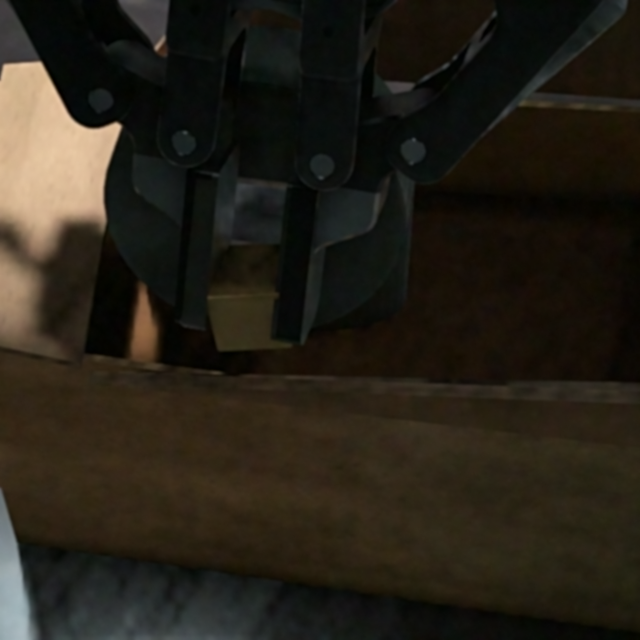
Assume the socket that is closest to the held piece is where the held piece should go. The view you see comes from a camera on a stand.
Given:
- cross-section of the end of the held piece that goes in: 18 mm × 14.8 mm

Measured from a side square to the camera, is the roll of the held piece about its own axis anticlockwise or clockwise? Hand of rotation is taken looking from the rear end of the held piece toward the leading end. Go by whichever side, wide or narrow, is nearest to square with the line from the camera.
Anticlockwise

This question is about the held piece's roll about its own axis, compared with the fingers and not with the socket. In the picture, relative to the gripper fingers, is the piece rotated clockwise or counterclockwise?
It's rotated counterclockwise.

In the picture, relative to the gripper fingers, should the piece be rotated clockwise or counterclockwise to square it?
It should be rotated clockwise.

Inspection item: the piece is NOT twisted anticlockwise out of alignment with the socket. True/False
False

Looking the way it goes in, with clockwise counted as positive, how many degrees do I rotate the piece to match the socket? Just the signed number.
+13.9

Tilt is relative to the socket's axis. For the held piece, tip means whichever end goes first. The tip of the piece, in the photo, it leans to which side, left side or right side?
right

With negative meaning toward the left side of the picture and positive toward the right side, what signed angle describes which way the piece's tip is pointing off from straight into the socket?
+6.4°

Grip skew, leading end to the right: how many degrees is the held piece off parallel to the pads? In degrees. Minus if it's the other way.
1.9
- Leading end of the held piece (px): (266, 270)
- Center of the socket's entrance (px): (253, 214)
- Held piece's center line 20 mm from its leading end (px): (243, 324)
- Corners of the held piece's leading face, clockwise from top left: (222, 243), (298, 242), (310, 297), (235, 298)
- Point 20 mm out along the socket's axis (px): (240, 265)
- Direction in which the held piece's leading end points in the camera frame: [0.23, -0.59, 0.77]
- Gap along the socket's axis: 2.06 cm
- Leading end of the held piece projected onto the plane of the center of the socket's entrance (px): (279, 217)
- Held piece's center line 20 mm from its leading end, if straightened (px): (253, 325)
